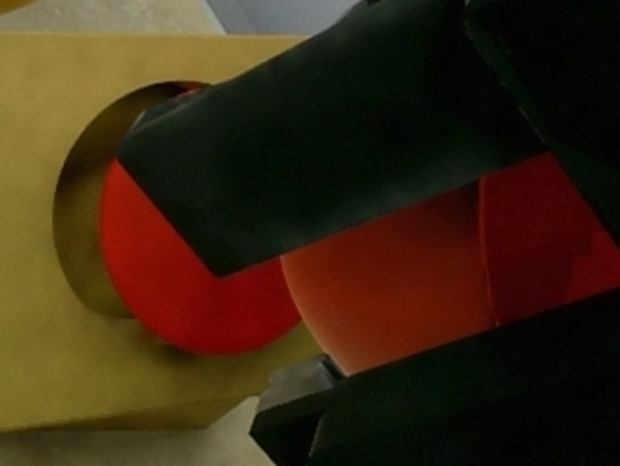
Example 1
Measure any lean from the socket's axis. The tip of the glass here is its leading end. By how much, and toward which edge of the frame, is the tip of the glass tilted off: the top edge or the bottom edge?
6° toward the bottom edge

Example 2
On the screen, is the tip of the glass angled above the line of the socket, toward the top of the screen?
No

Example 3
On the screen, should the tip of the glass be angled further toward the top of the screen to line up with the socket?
Yes

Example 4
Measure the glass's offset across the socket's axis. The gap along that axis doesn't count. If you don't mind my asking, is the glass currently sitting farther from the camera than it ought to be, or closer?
farther

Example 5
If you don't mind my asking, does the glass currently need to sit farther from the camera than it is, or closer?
closer
